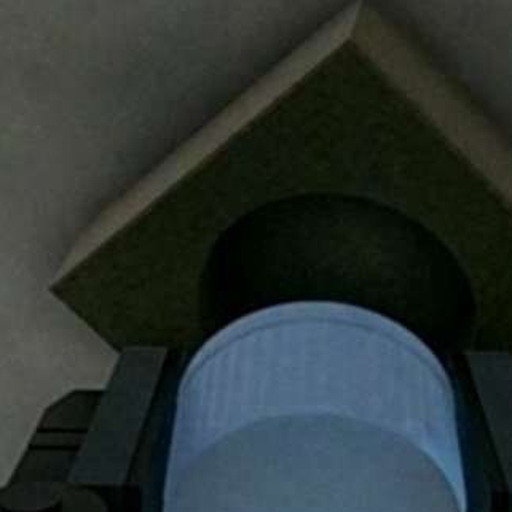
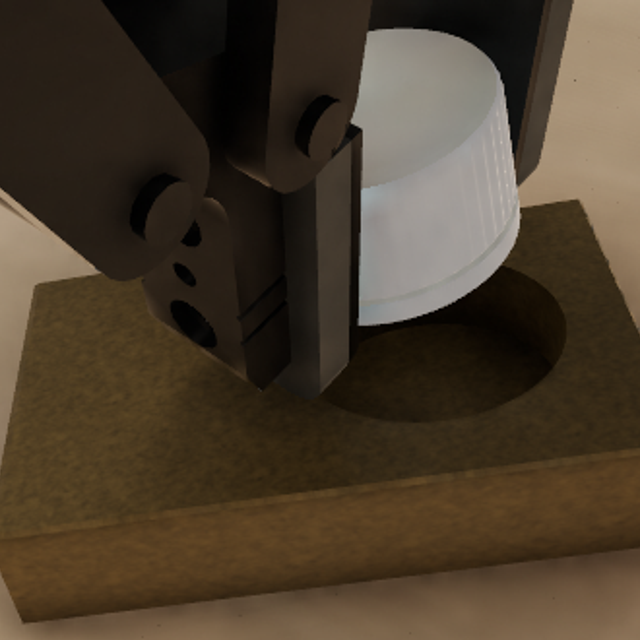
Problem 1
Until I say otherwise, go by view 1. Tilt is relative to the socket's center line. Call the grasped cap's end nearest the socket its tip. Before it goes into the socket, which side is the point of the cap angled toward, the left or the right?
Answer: It's angled toward the left.
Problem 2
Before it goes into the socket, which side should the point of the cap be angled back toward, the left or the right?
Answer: It should be angled back toward the right.
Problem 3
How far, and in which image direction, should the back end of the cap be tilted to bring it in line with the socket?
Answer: 8° to the left
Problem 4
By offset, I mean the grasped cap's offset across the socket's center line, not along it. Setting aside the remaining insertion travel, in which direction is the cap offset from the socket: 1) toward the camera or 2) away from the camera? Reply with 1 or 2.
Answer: 2
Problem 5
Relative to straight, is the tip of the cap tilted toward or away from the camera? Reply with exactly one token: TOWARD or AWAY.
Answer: AWAY
